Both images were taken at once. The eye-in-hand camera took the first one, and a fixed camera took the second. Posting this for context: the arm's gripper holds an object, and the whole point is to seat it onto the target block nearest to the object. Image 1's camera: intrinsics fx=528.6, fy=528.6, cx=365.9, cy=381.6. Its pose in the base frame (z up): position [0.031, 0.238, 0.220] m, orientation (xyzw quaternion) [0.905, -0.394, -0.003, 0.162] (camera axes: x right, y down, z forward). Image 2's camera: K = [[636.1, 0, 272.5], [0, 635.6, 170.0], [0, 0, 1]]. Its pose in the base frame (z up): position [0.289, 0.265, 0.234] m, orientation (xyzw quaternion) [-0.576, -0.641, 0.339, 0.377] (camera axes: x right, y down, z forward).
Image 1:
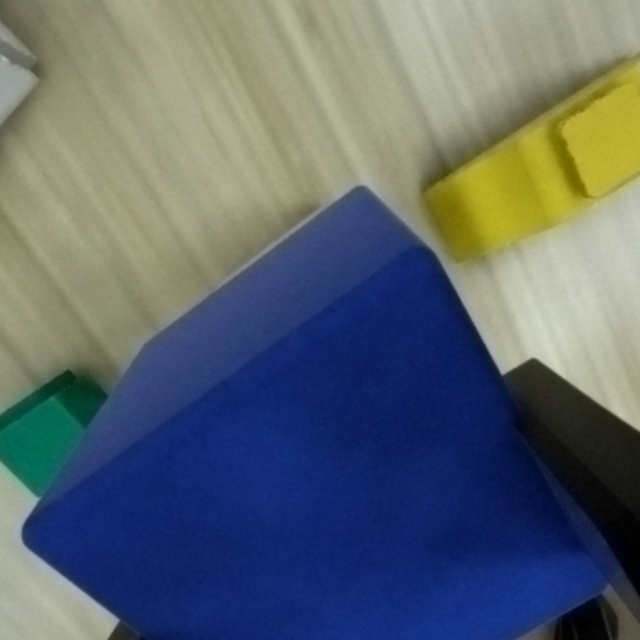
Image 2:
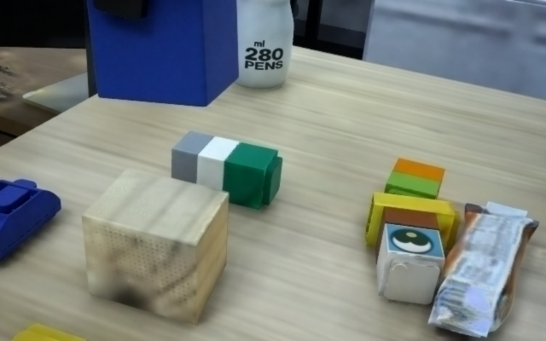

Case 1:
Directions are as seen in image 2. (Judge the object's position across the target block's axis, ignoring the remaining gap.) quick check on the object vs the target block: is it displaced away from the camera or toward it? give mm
toward the camera, 3.7 mm
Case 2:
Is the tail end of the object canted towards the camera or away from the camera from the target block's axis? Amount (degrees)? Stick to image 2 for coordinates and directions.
6.6 deg away
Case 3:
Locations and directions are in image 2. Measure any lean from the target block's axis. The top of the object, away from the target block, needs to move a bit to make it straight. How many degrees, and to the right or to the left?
4.6° to the right
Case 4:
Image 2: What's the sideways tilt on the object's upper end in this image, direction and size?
Left, 4.6°
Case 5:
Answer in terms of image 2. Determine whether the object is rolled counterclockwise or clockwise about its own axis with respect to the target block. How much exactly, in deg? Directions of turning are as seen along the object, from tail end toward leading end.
0.4 deg counterclockwise
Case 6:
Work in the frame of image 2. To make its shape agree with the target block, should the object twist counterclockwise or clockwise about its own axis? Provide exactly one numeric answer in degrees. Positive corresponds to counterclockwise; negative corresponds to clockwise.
-0.4
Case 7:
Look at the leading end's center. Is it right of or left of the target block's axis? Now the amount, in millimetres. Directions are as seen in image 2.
5.7 mm right
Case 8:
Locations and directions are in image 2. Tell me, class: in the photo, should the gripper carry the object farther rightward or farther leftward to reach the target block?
It should carry it farther leftward.
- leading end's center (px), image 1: (326, 374)
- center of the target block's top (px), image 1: (325, 335)
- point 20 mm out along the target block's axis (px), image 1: (328, 349)
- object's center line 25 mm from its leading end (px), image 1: (335, 439)
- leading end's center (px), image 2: (172, 88)
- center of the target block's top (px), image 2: (159, 202)
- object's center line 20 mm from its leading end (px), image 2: (169, 46)
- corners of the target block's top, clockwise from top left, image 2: (75, 213), (128, 166), (234, 192), (196, 245)
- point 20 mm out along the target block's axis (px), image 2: (159, 169)
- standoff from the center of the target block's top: 65.4 mm
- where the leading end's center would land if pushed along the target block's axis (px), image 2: (170, 206)
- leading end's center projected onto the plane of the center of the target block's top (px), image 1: (316, 316)
